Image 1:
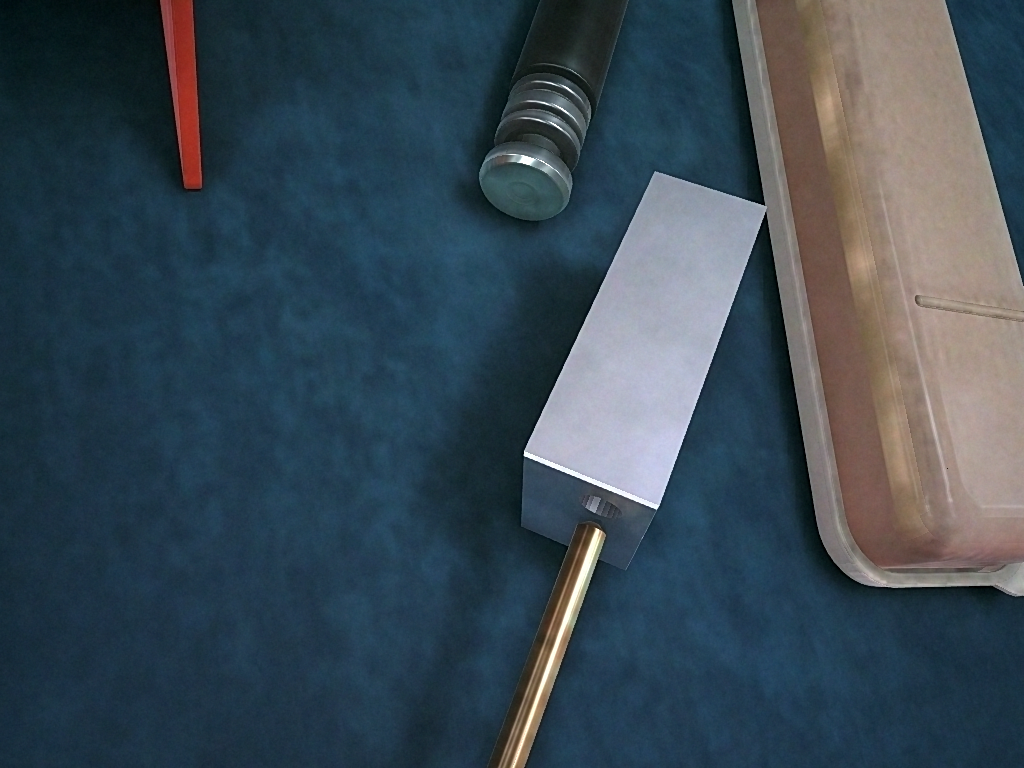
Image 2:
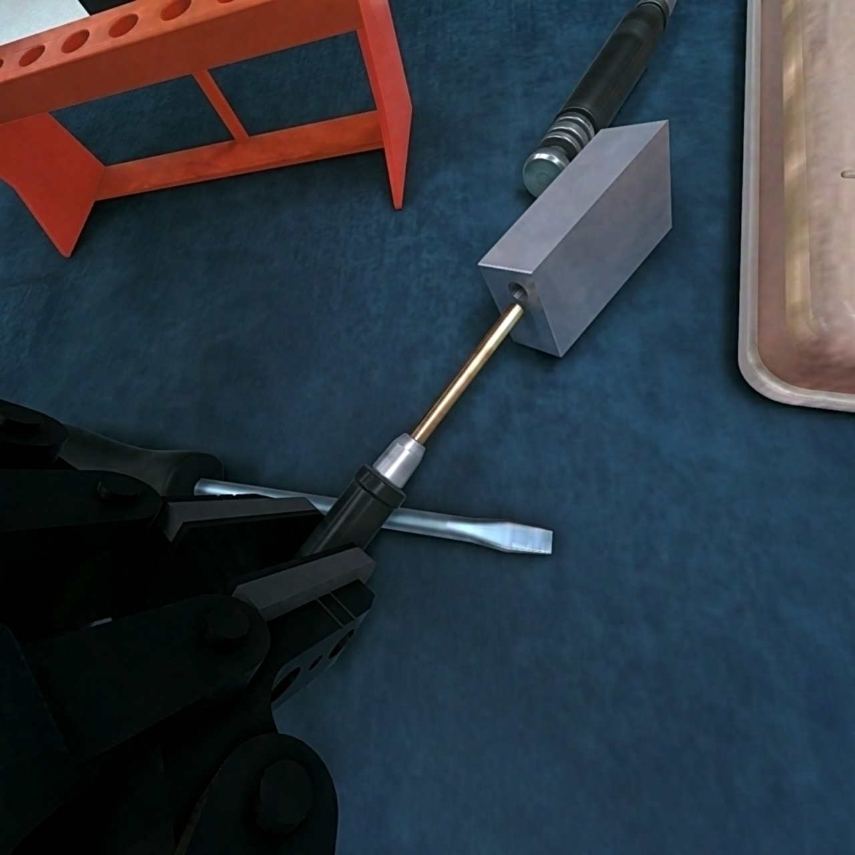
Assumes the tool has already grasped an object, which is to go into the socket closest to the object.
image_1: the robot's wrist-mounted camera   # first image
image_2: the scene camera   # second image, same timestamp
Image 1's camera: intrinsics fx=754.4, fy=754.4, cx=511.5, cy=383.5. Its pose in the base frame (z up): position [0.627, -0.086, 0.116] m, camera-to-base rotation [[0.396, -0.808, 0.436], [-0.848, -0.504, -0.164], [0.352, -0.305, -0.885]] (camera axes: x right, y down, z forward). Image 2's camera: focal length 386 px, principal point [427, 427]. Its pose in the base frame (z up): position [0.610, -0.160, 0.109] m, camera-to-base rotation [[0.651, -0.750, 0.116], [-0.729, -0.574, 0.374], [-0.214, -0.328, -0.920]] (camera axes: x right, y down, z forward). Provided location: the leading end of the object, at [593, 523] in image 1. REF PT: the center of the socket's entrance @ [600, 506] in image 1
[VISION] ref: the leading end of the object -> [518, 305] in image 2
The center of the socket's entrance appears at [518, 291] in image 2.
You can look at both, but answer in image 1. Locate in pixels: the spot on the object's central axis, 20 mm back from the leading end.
[541, 667]
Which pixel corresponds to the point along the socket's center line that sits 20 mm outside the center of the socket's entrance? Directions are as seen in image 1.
[543, 649]
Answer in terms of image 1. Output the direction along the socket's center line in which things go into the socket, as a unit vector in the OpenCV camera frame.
[0.40, -0.80, 0.44]
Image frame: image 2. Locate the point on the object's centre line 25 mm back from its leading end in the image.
[461, 380]
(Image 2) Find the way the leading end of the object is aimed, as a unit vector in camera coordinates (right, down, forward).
[0.61, -0.79, 0.09]
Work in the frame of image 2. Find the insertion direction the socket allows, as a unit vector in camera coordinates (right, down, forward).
[0.66, -0.75, 0.11]
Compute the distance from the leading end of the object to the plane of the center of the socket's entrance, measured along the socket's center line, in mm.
1.3
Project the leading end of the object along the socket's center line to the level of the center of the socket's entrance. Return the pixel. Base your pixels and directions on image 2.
[522, 302]
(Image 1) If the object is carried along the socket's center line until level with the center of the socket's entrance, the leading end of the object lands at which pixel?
[597, 515]
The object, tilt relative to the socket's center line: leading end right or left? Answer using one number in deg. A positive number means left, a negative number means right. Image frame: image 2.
3.8
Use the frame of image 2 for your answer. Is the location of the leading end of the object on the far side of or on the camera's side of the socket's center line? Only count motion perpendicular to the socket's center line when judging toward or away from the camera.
far side
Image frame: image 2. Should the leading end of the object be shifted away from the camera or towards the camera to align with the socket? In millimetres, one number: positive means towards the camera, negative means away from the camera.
2.4
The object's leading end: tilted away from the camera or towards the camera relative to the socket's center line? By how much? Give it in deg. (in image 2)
1.2° towards
